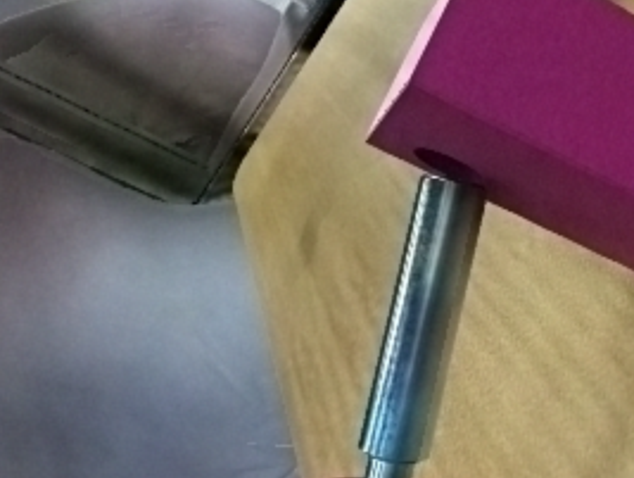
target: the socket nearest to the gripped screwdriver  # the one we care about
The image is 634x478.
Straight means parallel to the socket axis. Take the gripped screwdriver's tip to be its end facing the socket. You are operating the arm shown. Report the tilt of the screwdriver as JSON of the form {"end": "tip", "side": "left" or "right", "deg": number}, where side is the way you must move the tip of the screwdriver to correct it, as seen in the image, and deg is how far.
{"end": "tip", "side": "right", "deg": 12}
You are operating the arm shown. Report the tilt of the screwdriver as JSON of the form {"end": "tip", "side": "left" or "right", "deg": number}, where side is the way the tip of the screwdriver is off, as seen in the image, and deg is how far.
{"end": "tip", "side": "left", "deg": 12}
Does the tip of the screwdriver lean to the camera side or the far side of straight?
It leans to the camera side, by 10°.
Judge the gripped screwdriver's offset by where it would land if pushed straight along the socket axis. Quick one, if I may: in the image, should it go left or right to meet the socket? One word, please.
left
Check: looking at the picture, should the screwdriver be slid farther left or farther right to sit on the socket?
Farther left
